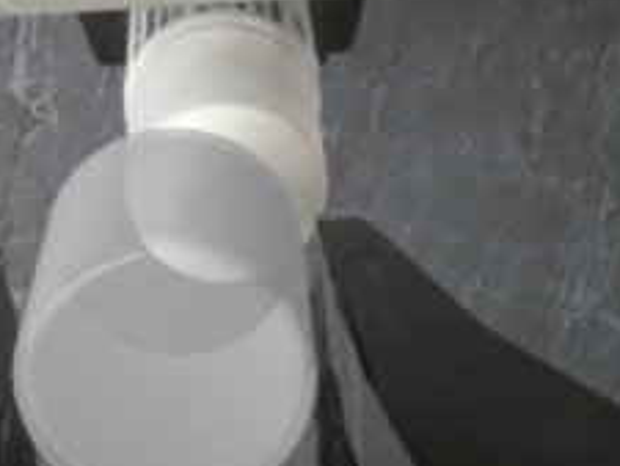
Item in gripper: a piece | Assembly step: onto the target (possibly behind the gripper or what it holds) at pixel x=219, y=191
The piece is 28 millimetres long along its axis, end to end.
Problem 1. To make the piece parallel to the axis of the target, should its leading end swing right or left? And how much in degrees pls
0°
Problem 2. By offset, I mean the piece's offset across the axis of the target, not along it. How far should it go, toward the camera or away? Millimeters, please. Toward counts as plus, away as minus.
-1.2 mm
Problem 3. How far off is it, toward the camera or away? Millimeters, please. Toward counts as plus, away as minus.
+1.2 mm
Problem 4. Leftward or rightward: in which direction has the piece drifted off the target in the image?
Leftward
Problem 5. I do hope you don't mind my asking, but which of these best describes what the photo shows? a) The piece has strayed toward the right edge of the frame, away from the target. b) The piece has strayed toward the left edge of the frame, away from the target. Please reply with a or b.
b
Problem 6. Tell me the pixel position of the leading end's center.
(174, 247)
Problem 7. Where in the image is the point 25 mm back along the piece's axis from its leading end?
(165, 371)
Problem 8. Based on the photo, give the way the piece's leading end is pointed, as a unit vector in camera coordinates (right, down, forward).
[0.03, -0.34, 0.94]
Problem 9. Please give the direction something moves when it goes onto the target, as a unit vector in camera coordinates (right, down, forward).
[0.04, -0.35, 0.94]
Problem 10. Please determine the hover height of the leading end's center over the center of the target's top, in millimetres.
18.0 mm
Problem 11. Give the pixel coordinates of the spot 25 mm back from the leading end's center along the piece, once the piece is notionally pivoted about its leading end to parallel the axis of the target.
(164, 372)
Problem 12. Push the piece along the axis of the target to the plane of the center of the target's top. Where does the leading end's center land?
(179, 179)
